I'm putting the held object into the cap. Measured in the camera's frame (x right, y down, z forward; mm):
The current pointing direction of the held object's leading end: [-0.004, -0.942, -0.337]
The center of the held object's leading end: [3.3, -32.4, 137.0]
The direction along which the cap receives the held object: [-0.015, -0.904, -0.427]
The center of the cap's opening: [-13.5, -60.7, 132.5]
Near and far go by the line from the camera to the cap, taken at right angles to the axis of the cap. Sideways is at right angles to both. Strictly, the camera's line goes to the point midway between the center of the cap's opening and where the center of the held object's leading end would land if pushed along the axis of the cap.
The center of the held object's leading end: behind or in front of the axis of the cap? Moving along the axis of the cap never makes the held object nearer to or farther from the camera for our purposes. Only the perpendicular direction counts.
in front
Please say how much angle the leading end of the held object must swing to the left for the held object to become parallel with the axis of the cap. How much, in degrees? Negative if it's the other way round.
1
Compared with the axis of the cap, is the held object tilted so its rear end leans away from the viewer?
no
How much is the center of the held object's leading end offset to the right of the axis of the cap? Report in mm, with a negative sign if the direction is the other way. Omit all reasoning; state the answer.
16.1
